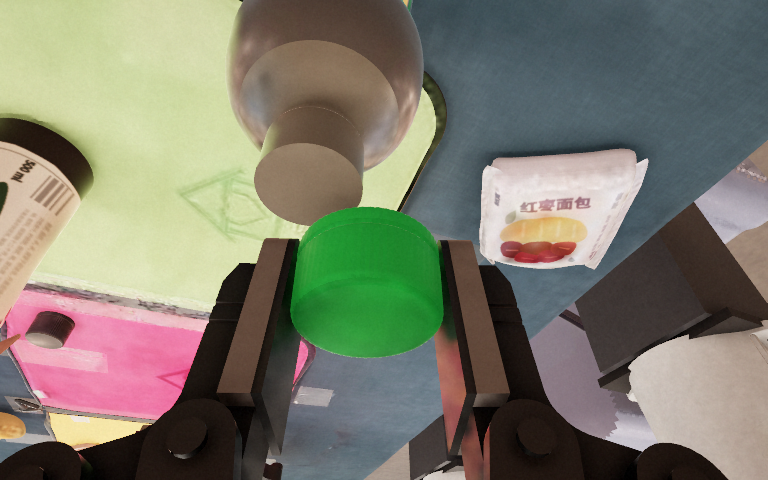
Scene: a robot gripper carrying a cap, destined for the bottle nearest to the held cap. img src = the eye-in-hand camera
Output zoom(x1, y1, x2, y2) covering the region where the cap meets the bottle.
zoom(150, 20, 500, 370)
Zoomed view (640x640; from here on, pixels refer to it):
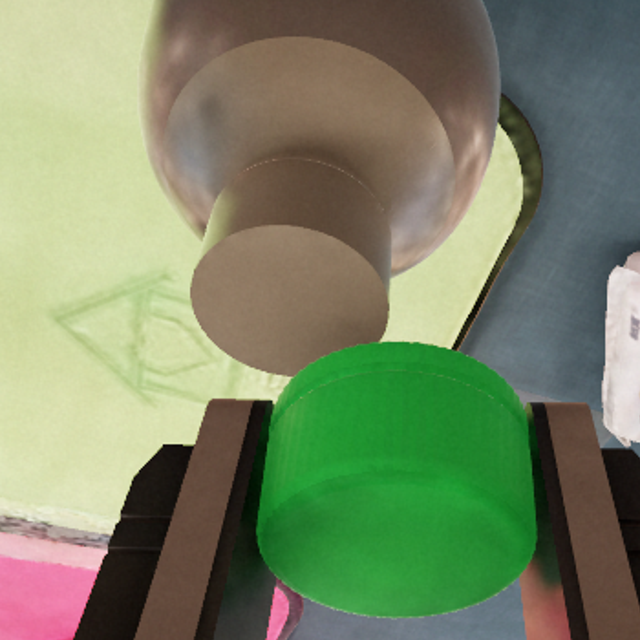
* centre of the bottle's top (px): (290, 308)
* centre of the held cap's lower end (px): (400, 430)
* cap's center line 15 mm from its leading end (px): (397, 536)
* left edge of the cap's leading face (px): (271, 419)
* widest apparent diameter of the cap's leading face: 256 px
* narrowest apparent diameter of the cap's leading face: 167 px
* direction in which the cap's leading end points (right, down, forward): [0.00, -0.73, 0.68]
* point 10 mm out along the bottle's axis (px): (282, 361)
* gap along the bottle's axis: 17 mm
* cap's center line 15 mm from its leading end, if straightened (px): (398, 536)
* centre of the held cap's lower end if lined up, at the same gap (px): (275, 403)
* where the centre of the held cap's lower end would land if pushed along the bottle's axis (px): (401, 335)
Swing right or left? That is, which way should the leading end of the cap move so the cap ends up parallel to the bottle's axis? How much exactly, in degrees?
0°
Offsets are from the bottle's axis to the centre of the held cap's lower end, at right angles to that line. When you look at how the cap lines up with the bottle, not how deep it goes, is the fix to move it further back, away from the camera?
No
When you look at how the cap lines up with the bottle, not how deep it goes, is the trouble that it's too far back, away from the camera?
Yes
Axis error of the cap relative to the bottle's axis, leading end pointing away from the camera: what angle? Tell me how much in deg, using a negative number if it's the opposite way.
0
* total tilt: 0°
